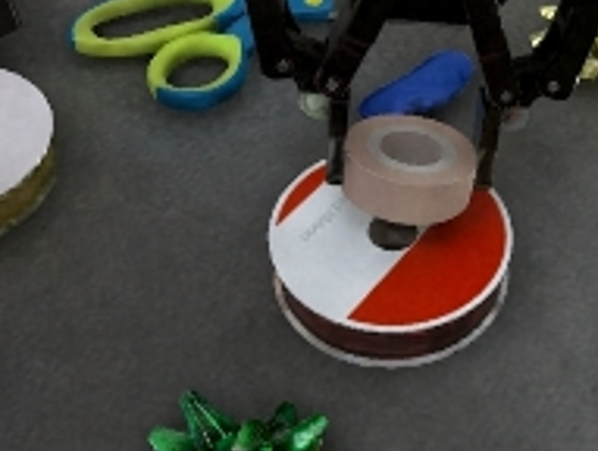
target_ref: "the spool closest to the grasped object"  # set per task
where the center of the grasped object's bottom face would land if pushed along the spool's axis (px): (403, 216)
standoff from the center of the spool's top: 18 mm
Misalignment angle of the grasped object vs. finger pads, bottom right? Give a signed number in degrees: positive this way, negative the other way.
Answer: -3
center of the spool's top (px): (392, 230)
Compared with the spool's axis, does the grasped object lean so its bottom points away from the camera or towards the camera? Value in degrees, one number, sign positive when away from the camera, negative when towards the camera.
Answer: -16
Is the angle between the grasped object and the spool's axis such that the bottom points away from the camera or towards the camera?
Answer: towards
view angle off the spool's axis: 39°
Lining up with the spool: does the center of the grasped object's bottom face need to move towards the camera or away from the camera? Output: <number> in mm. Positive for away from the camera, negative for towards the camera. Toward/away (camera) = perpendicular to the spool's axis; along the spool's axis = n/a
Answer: -8
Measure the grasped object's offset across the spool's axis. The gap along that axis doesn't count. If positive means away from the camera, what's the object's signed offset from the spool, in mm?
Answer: +8 mm
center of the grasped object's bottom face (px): (404, 187)
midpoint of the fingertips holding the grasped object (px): (407, 181)
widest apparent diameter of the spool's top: 243 px
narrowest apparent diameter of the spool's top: 186 px
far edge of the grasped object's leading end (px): (404, 153)
